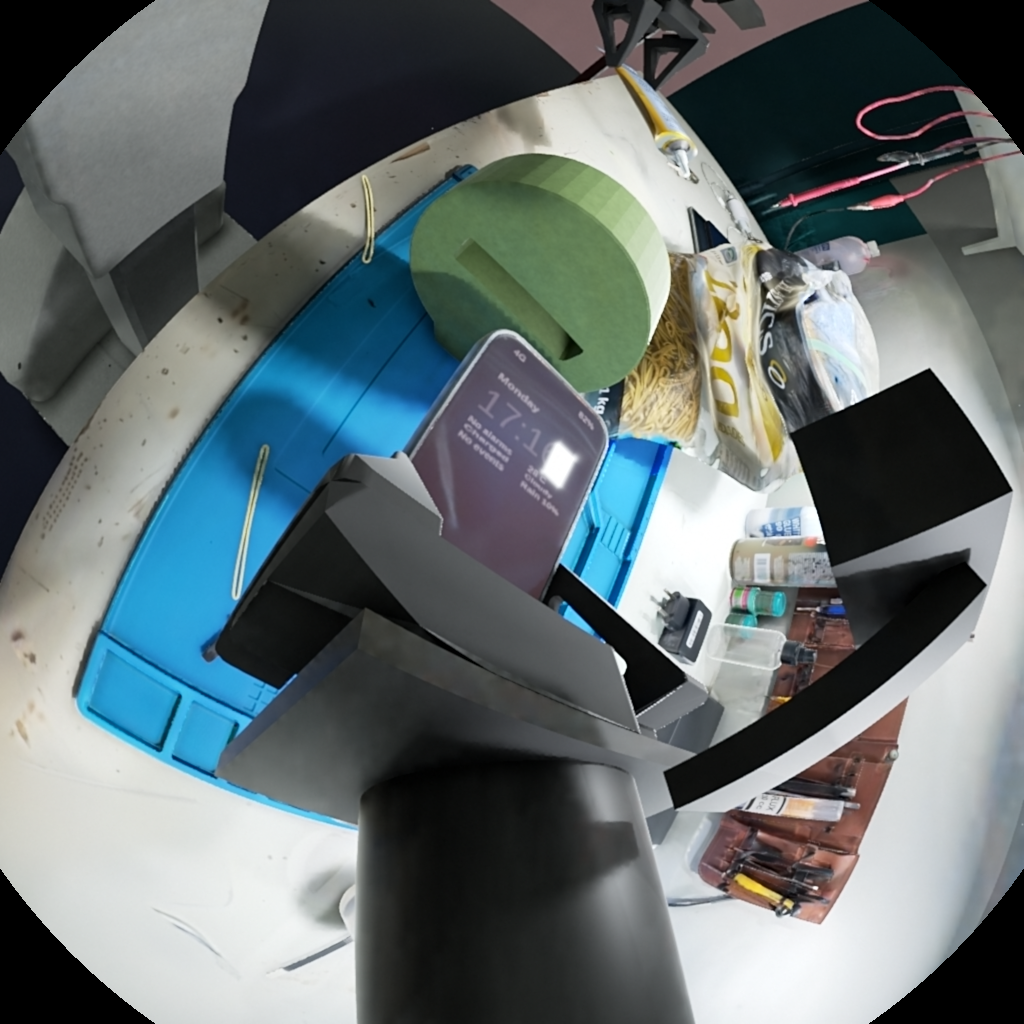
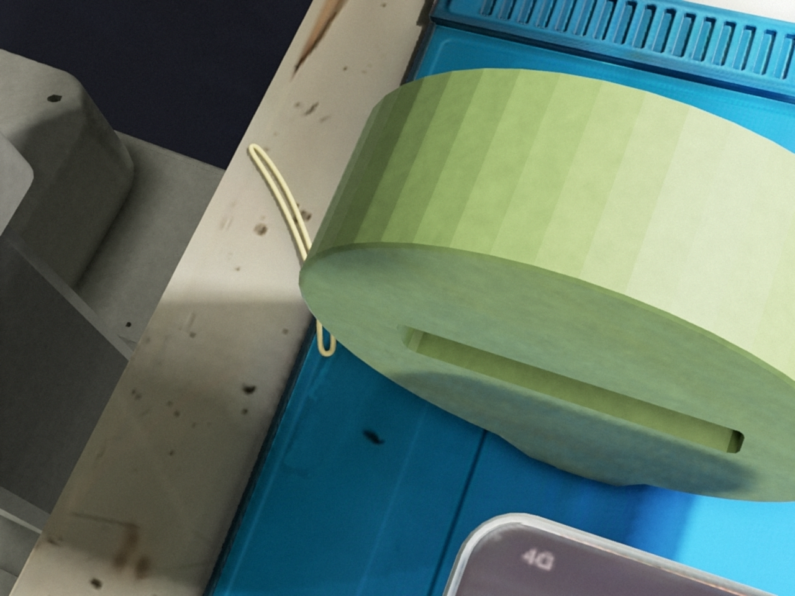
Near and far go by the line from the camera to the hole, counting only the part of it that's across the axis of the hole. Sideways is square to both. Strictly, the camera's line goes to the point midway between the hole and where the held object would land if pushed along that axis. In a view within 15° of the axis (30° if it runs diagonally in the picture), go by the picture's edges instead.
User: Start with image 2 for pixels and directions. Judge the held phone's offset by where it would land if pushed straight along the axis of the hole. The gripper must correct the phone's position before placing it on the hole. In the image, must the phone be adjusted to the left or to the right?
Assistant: To the left

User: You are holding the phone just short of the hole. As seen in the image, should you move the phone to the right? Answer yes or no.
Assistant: No

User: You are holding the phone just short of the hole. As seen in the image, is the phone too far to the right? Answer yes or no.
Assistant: Yes

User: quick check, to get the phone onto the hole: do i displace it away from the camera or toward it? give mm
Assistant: away from the camera, 16.9 mm
